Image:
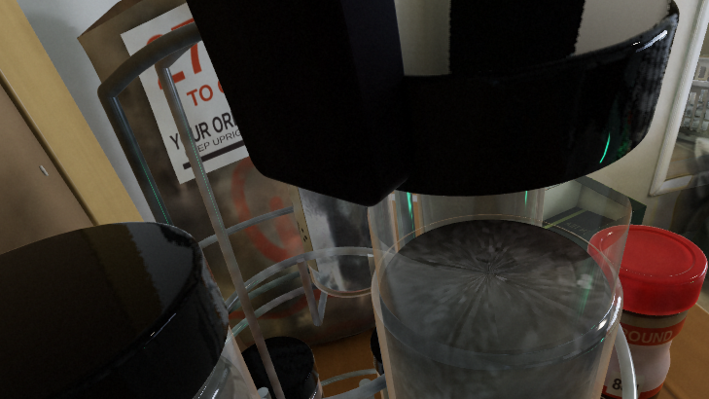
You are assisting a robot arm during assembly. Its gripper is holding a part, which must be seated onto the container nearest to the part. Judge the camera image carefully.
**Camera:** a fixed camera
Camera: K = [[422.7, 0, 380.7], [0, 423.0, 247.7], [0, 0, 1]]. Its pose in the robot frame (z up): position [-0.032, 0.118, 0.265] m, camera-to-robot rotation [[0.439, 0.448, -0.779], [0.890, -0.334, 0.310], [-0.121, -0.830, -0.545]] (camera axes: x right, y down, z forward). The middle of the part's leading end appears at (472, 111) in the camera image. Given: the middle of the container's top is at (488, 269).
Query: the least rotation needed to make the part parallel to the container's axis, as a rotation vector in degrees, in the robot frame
[-4, -5, 0]

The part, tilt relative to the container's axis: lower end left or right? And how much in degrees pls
0°

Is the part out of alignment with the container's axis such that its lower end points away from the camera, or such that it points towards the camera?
away

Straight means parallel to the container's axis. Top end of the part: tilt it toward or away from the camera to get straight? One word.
away

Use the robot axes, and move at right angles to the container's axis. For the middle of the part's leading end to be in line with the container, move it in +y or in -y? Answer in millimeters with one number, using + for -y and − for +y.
-2

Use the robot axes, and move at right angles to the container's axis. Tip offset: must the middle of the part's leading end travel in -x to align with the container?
no

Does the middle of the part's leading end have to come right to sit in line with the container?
yes

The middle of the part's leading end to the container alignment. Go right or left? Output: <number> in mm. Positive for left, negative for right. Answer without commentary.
-3

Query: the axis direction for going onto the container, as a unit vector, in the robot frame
[0.00, 0.00, -1.00]
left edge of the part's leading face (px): (327, 120)
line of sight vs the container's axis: 53°
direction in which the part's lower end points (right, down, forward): [0.14, 0.76, 0.63]
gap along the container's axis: 28 mm
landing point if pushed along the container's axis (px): (473, 268)
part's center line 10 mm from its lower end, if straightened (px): (472, 34)
